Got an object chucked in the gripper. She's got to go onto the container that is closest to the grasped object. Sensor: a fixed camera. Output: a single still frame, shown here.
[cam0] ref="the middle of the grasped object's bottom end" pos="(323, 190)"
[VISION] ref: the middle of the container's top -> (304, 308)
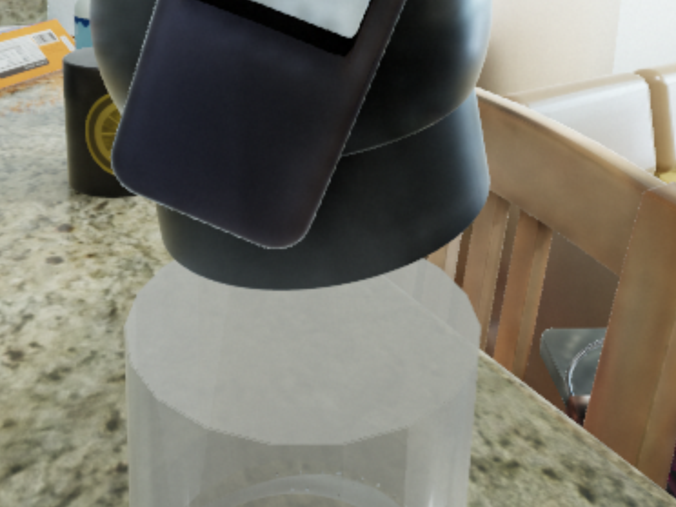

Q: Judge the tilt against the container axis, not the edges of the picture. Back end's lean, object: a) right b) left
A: b

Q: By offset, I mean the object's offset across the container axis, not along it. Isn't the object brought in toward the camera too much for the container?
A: No

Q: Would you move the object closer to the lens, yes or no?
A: Yes

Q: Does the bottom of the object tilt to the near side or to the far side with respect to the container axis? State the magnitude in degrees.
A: 2.9° to the far side

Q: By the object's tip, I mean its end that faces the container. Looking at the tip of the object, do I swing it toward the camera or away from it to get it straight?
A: Toward

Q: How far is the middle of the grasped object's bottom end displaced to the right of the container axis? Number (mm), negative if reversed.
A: +2
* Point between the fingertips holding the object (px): (260, 127)
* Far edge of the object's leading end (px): (323, 128)
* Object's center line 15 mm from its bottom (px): (307, 95)
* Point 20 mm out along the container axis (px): (309, 152)
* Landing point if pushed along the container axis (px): (322, 232)
